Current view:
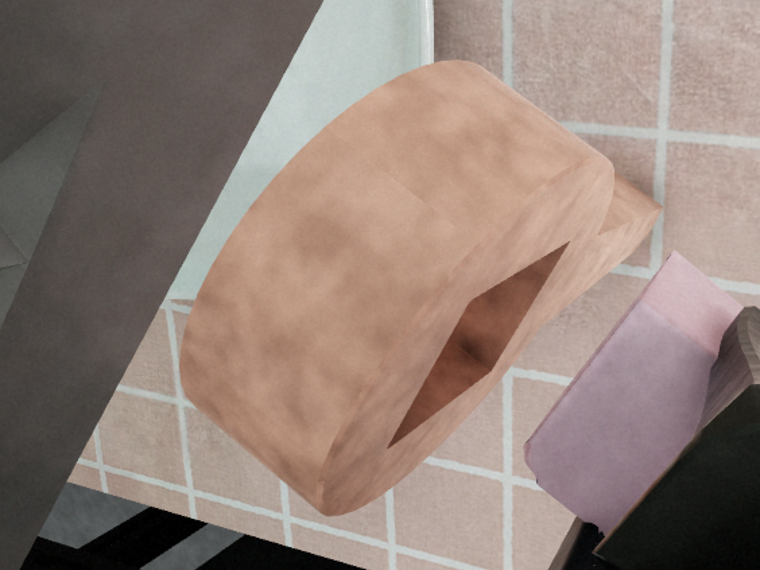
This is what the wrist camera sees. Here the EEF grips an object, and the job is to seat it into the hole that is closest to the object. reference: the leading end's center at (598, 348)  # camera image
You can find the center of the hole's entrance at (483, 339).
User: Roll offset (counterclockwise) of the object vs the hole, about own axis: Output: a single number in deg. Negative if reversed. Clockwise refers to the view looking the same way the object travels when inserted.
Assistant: -10
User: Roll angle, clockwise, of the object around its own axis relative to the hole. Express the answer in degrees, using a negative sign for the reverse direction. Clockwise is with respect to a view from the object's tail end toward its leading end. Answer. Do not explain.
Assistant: +10
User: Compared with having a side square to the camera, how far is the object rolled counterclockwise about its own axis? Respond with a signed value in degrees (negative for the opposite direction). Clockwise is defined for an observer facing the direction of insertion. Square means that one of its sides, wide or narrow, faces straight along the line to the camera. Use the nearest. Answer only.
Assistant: +20
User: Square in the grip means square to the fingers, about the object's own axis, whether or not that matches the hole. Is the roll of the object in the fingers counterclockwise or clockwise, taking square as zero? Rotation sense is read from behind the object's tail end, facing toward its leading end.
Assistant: clockwise
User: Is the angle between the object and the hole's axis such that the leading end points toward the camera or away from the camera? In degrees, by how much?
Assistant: toward, 7 degrees
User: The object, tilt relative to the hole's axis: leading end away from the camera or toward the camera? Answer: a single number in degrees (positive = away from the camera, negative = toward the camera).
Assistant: -7
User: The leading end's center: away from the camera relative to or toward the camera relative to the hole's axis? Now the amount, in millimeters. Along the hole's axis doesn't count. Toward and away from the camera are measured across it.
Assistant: toward, 16.9 mm
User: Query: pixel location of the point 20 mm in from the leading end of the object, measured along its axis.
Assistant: (692, 421)
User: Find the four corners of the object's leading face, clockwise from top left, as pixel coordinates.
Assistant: (673, 249), (645, 289), (509, 464), (563, 391)
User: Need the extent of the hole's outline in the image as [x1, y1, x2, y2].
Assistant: [385, 241, 570, 450]
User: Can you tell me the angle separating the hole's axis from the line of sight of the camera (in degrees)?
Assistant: 77 degrees
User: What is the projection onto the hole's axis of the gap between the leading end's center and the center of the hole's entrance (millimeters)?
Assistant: 20.2 mm
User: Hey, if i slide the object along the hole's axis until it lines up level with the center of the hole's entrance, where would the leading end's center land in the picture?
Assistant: (505, 276)
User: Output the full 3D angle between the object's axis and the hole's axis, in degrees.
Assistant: 7 degrees
